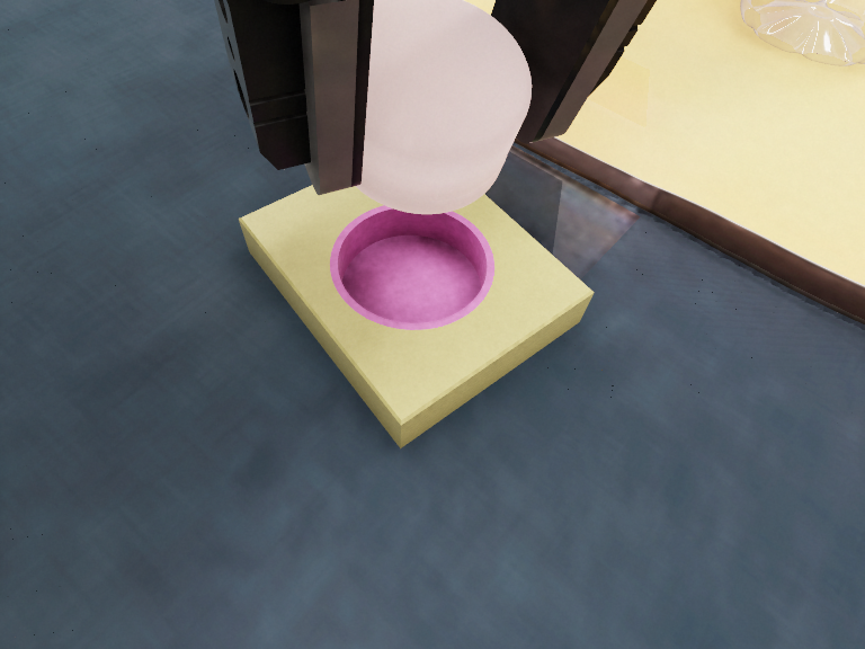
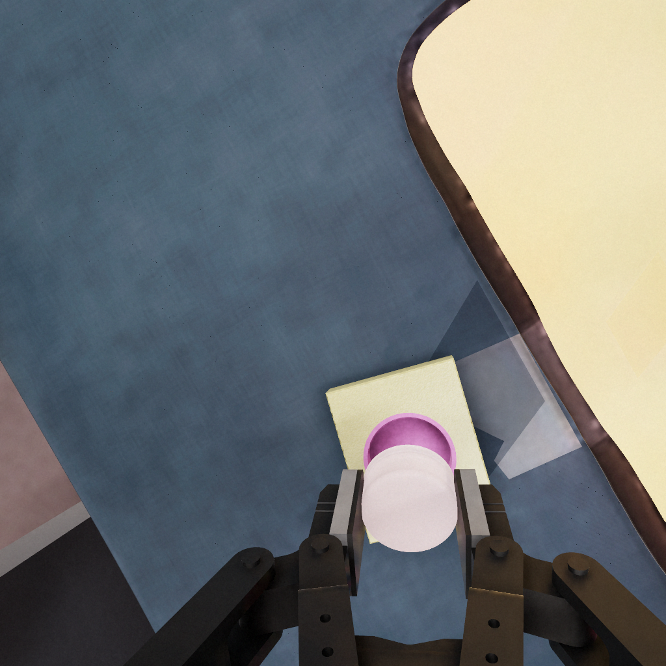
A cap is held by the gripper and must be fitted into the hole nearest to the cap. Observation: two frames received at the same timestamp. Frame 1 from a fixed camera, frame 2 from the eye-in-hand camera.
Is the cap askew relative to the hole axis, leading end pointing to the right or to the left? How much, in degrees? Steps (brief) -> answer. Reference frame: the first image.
Leading end at (418, 136)
10 mm back along its center line: (427, 97)
If it were straight, that would be at (420, 86)
The difference has a component of 7.4 px to the right
At about 6.07 px/mm, that's 7.4 / 6.07 = 1.2 mm
Its rear end leans asin(1.2 / 10) = 7° that way, so its leading end points to the left
Final answer: Left, 7°

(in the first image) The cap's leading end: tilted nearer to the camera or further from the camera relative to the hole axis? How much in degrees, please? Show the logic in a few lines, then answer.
If it were straight, the cap would be seen about 52° from end-on
It's seen about 38° from end-on
Its rear end leans 52 - 38 = 14° nearer to the camera, so its leading end points further from the camera
Final answer: Further, 14°
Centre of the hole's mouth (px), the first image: (412, 260)
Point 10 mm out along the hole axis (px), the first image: (414, 231)
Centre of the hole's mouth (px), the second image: (409, 458)
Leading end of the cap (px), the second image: (408, 484)
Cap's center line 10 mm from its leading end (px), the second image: (408, 501)
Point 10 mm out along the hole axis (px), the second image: (409, 465)
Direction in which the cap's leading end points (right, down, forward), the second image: [0.12, -0.33, 0.94]
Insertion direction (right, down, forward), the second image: [0.14, -0.06, 0.99]
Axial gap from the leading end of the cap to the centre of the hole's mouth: 34.5 mm
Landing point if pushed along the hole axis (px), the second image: (409, 457)
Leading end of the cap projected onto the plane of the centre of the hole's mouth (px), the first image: (413, 259)
